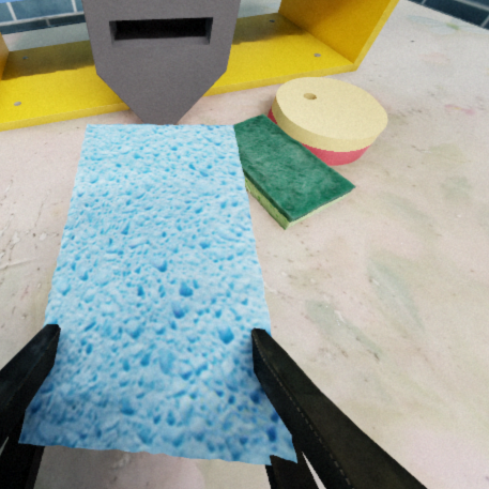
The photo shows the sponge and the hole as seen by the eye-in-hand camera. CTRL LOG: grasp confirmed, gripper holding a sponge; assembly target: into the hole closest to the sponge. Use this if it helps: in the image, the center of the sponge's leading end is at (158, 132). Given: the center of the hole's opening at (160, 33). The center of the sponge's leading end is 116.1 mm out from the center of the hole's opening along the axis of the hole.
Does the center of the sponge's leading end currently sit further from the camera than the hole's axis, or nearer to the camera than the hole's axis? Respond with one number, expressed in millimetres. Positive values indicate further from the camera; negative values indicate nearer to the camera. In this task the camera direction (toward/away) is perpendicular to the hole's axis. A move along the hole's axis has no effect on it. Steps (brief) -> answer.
Leading end at (158, 132), hole at (160, 33)
Gap along the axis ≈ 116.1 mm
Pushed straight in, it lands at (160, 37)
Its miss has a component of 4.0 px further from the camera
Scale that way ≈ 1.31 px/mm
Offset = 4.0 / 1.31 = 3.1 mm
=> 3.1

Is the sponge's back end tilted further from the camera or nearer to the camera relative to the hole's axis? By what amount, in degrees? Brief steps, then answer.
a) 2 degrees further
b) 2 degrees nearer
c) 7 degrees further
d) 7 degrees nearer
Leading end at (158, 132)
50 mm back along its center line: (157, 219)
If it were straight, that would be at (157, 213)
The difference has a component of 7.2 px further from the camera
At about 1.22 px/mm, that's 7.2 / 1.22 = 5.9 mm
Its back end leans asin(5.9 / 50) = 7° that way, so its leading end points nearer to the camera
=> c

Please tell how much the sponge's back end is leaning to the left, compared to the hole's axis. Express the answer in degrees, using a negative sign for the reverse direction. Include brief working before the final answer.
Leading end at (158, 132)
50 mm back along its center line: (157, 219)
If it were straight, that would be at (157, 213)
The difference has a component of 0.3 px to the left
At about 2.38 px/mm, that's 0.3 / 2.38 = 0.1 mm
Its back end leans asin(0.1 / 50) = 0° that way
=> 0

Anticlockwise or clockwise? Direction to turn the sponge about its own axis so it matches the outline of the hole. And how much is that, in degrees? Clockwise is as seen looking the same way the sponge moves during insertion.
anticlockwise, 1 degree

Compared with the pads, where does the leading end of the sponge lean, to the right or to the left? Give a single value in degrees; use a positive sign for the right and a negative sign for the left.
1
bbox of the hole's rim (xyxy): [108, 16, 213, 47]
